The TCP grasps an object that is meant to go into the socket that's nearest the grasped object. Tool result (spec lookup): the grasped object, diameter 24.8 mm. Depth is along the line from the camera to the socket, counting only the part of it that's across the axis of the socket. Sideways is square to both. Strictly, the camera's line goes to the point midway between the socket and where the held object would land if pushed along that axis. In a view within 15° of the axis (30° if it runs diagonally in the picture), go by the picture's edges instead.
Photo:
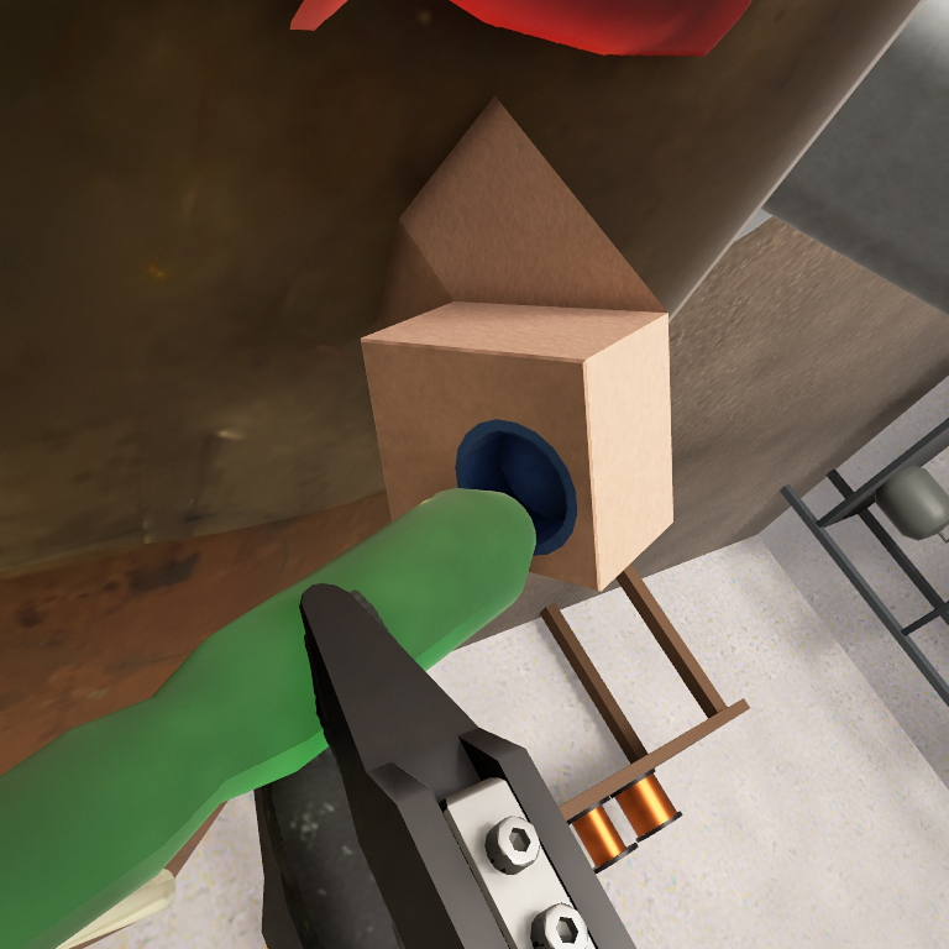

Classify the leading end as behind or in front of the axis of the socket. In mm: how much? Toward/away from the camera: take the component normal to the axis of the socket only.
In front, 4 mm
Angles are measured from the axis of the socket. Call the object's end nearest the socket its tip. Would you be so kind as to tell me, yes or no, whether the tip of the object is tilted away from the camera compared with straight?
Yes
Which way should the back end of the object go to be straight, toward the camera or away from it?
Away from the camera, by 6°.
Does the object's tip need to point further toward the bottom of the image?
No
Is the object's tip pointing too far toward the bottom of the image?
Yes
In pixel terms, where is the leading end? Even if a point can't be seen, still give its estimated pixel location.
(501, 529)
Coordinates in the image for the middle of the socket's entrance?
(513, 489)
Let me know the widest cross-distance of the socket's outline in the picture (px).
124 px
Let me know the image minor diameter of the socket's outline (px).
89 px
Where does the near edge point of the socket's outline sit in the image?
(551, 461)
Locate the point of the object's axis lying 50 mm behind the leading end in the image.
(323, 650)
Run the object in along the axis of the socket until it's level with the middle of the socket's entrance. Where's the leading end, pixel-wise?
(539, 501)
